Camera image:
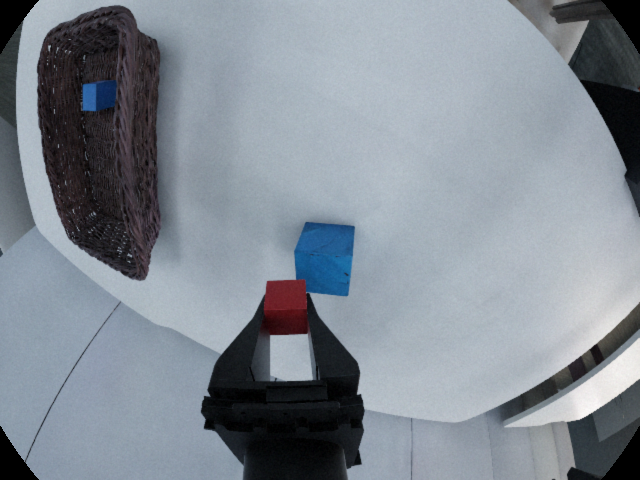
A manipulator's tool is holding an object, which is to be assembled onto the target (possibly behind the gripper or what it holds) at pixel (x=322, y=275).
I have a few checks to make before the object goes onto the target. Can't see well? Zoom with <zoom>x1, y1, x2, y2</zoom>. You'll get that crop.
<zoom>200, 150, 410, 360</zoom>
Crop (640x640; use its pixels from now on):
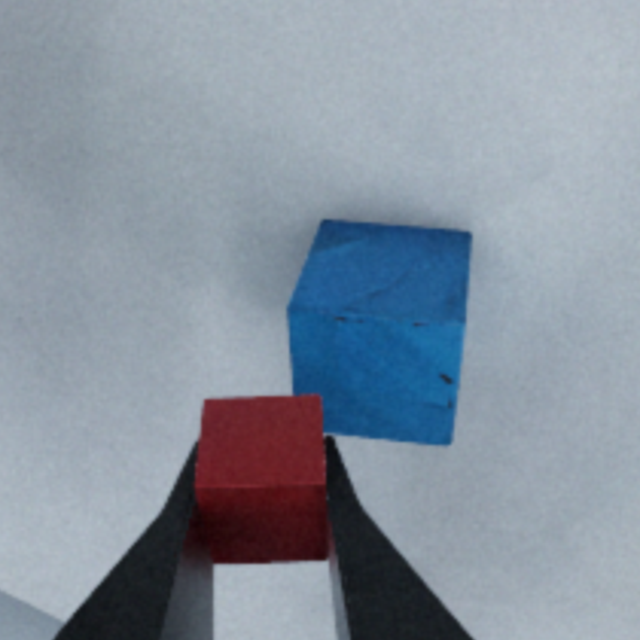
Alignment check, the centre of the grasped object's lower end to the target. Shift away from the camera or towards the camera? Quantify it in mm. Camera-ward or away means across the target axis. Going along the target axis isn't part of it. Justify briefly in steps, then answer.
Leading end at (266, 437), target at (373, 382)
Gap along the axis ≈ 35.7 mm
Pushed straight on, it lands at (297, 348)
Its miss has a component of 12.7 px towards the camera
Scale that way ≈ 2.55 px/mm
Offset = 12.7 / 2.55 = 5.0 mm
Answer: away, 5.0 mm
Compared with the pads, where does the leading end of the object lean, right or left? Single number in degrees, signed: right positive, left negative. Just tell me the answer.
-1
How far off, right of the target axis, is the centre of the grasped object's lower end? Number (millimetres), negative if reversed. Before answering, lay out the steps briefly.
Leading end at (266, 437), target at (373, 382)
Gap along the axis ≈ 35.7 mm
Pushed straight on, it lands at (297, 348)
Its miss has a component of 83.0 px left
Scale that way ≈ 3.48 px/mm
Offset = 83.0 / 3.48 = 23.9 mm
Answer: -23.9
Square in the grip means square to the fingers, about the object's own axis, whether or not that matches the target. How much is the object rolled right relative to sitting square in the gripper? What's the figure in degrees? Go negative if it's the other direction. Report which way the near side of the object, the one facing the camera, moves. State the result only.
0
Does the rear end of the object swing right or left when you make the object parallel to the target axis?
left
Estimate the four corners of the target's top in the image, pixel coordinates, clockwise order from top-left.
(284, 306), (466, 323), (452, 449), (294, 431)
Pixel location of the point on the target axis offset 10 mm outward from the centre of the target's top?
(368, 406)
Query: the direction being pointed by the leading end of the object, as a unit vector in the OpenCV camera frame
[-0.09, -0.56, 0.82]
